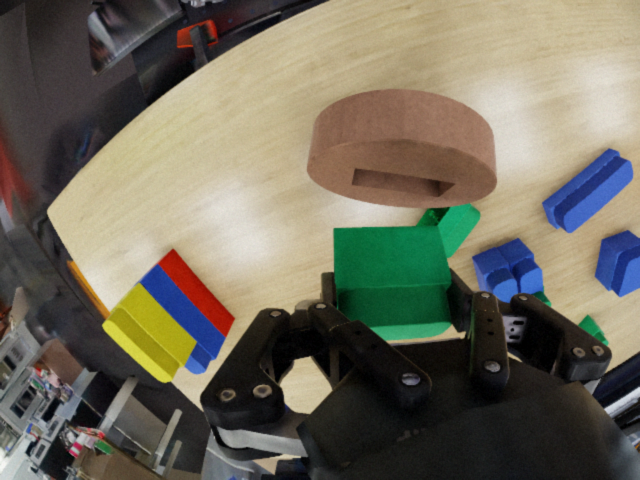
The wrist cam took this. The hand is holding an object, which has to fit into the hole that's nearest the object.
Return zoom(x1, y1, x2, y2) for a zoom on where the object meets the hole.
zoom(230, 110, 480, 360)
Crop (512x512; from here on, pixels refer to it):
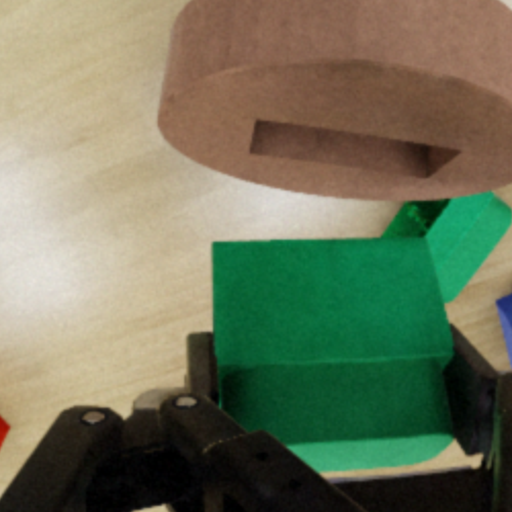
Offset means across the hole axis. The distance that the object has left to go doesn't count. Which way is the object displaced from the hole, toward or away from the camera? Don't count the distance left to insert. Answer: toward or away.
toward
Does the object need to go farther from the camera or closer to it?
Farther from the camera, by 9 mm.
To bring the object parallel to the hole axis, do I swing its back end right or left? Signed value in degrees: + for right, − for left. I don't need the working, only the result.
-12
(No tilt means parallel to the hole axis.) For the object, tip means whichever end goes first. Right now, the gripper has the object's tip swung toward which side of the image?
Left
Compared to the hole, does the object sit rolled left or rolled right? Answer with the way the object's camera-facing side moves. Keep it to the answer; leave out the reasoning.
left
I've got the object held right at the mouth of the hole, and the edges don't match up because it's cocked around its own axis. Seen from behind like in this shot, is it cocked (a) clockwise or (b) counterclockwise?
b
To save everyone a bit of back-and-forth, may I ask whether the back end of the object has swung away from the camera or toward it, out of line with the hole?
Toward
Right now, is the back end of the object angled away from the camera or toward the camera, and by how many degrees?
Toward the camera, 26 degrees
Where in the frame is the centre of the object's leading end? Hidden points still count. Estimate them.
[315, 269]
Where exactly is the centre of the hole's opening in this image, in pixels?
[350, 151]
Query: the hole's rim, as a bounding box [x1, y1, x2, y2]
[248, 119, 463, 178]
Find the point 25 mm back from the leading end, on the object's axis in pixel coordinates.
[326, 343]
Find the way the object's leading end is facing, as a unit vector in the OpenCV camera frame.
[0.00, -0.83, 0.56]
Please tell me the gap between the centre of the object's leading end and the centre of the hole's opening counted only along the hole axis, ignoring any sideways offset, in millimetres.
41
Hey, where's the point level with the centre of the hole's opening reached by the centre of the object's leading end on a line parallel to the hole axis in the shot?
[326, 140]
